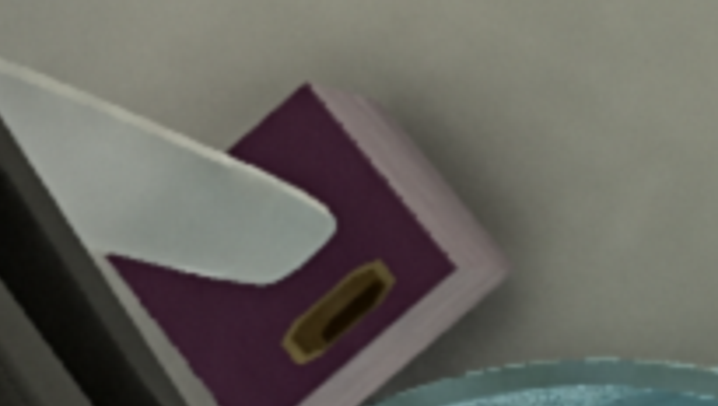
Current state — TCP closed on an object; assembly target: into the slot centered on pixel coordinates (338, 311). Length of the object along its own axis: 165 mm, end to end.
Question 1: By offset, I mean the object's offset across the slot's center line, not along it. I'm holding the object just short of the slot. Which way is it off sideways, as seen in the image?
Right.
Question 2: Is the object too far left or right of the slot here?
right
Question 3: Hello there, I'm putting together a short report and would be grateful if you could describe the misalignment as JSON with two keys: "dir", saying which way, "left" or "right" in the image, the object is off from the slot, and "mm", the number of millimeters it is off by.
{"dir": "right", "mm": 5.1}
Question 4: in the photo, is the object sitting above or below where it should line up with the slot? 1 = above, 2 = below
1
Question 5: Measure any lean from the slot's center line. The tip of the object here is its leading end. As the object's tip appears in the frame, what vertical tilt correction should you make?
Tip tilted up
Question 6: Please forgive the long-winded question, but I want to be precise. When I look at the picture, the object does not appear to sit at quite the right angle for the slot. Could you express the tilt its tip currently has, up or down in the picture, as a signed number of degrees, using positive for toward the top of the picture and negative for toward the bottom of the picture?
-7°
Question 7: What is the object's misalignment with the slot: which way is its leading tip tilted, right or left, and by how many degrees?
Right, 7 degrees
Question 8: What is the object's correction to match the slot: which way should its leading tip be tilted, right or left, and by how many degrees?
Left, 7 degrees
